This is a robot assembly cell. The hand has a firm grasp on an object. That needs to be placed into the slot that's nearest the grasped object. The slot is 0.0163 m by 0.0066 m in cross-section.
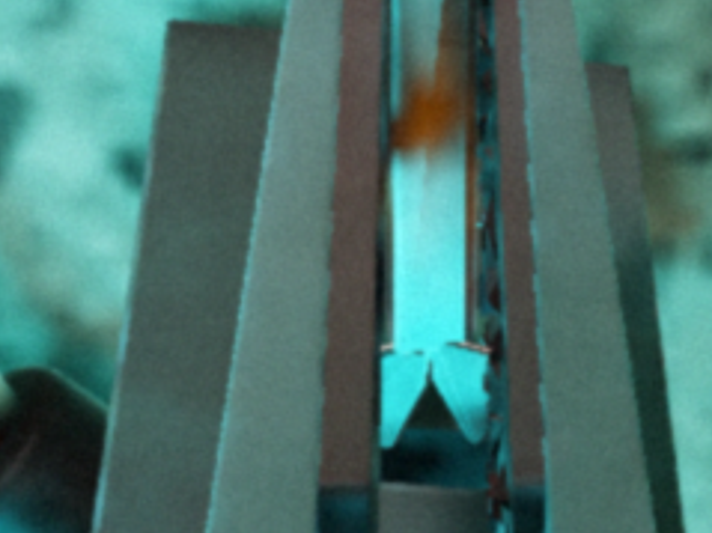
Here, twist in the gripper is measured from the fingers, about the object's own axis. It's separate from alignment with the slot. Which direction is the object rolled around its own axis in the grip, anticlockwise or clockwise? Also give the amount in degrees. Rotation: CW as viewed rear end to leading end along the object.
Anticlockwise, 1 degree
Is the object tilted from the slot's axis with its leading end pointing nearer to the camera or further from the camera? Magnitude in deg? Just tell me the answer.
0 degrees
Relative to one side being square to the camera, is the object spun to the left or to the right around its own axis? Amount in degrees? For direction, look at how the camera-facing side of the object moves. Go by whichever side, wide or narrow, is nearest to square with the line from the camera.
Right, 2 degrees
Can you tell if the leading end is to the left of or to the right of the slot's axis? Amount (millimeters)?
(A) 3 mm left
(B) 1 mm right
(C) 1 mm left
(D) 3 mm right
A
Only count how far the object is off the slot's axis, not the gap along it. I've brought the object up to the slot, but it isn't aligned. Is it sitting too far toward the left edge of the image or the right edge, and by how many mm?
The left edge, 3 mm
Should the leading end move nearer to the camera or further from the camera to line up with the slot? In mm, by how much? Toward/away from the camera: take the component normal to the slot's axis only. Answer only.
Nearer, 1 mm
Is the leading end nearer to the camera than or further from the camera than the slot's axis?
Further
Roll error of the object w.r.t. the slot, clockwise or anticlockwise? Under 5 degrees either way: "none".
none
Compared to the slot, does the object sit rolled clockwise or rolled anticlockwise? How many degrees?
Anticlockwise, 1 degree
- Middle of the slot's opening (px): (462, 458)
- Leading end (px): (430, 429)
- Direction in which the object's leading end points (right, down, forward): [-0.08, 0.84, 0.54]
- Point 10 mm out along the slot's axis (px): (480, 381)
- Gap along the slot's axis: 2 mm
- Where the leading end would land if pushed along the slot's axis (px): (427, 442)
